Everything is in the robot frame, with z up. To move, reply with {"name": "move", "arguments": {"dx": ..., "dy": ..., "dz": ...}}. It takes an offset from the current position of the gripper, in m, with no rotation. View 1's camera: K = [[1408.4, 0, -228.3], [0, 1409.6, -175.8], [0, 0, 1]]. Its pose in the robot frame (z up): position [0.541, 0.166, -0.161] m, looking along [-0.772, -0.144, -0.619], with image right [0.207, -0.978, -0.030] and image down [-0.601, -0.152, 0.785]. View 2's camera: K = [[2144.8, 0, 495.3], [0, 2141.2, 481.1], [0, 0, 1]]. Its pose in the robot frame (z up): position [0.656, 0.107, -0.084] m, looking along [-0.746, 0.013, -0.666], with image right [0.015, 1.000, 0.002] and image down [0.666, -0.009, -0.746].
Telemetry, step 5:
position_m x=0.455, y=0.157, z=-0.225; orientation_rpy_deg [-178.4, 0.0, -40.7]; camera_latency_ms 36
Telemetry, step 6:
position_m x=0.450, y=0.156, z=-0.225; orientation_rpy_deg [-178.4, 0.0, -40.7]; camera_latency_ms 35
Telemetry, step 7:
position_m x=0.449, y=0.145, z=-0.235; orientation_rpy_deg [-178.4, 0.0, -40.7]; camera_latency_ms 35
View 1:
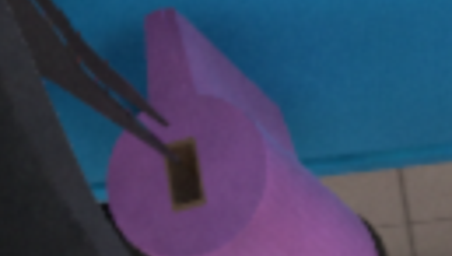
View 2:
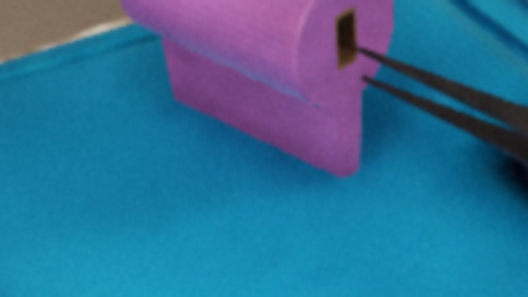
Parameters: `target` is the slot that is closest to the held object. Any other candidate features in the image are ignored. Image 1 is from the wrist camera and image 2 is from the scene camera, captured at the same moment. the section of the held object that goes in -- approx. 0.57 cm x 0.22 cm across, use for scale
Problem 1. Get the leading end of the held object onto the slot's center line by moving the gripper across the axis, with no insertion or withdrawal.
{"name": "move", "arguments": {"dx": 0.000, "dy": 0.000, "dz": 0.003}}
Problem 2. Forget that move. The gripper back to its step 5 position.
{"name": "move", "arguments": {"dx": 0.006, "dy": 0.012, "dz": 0.010}}
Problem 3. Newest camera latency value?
35 ms
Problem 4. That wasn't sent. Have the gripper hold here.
{"name": "move", "arguments": {"dx": 0.000, "dy": 0.000, "dz": 0.000}}
